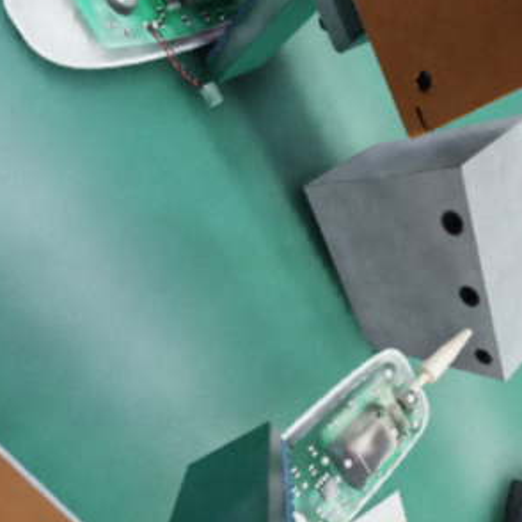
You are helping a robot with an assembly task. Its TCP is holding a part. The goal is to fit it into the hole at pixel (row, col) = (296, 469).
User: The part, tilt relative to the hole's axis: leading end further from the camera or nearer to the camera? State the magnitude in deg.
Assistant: 0.6° further
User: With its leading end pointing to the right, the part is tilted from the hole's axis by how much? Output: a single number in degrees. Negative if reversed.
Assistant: -0.1
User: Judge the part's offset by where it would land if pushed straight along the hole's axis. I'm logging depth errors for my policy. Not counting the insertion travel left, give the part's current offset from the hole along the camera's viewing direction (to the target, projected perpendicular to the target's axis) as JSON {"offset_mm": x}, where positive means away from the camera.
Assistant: {"offset_mm": 5.0}
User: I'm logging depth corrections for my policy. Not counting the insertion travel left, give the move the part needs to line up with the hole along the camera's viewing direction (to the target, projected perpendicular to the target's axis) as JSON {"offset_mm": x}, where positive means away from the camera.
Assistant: {"offset_mm": -5.0}
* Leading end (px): [468, 331]
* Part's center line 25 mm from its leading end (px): [425, 376]
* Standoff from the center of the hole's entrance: 7.3 mm
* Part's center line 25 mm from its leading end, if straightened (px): [425, 376]
